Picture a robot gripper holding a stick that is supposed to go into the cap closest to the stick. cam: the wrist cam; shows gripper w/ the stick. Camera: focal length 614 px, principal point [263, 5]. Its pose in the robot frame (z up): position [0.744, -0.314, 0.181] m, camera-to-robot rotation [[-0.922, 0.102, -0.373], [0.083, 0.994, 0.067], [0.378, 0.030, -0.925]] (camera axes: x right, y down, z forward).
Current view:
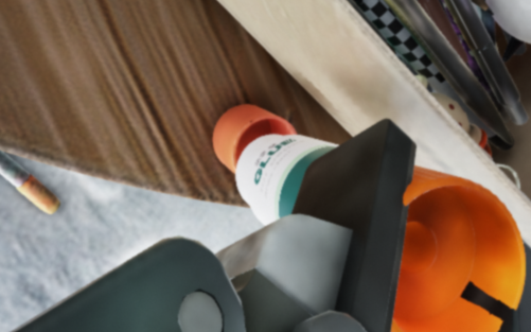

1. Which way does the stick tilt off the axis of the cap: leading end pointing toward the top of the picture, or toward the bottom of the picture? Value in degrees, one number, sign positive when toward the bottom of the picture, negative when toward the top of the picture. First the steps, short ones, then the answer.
Leading end at [273, 173]
50 mm back along its center line: [334, 205]
If it were straight, that would be at [359, 235]
The difference has a component of 32.6 px toward the top of the picture
At about 4.35 px/mm, that's 32.6 / 4.35 = 7.5 mm
Its rear end leans asin(7.5 / 50) = 9° that way, so its leading end points toward the bottom of the picture
Answer: 9
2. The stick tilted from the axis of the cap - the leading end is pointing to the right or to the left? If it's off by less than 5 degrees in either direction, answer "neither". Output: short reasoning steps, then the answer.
Leading end at [273, 173]
50 mm back along its center line: [334, 205]
If it were straight, that would be at [359, 235]
The difference has a component of 23.3 px to the left
At about 3.9 px/mm, that's 23.3 / 3.9 = 6.0 mm
Its rear end leans asin(6.0 / 50) = 7° that way, so its leading end points to the right
Answer: Right
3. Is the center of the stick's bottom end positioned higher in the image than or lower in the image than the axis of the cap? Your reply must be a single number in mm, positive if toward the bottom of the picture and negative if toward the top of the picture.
-2.8
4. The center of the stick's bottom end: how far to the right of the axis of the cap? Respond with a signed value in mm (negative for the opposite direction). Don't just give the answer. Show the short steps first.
Leading end at [273, 173], cap at [267, 152]
Gap along the axis ≈ 32.1 mm
Pushed straight in, it lands at [237, 147]
Its miss has a component of 29.8 px to the left
Scale that way ≈ 2.64 px/mm
Offset = 29.8 / 2.64 = 11.3 mm
Answer: -11.3
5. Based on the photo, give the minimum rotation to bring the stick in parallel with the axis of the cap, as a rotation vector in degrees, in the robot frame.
[-9, -6, 0]
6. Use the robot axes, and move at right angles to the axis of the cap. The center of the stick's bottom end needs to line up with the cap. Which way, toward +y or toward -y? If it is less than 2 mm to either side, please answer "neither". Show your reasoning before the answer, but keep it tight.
Move to the right ≈ 11.3 mm, along [-1.00, 0.09, 0.00]
Move toward the bottom of the picture ≈ 2.8 mm, along [0.09, 1.00, 0.00]
y: 11.3 × 0.09 + 2.8 × 1.0 = 3.8 mm
Answer: +y
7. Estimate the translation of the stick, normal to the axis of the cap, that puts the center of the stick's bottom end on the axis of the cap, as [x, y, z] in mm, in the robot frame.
[-11.0, 3.8, 0.0]
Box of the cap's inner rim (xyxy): [235, 119, 297, 185]
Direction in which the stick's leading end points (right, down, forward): [-0.26, 0.12, 0.96]
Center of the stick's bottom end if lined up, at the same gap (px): [306, 178]
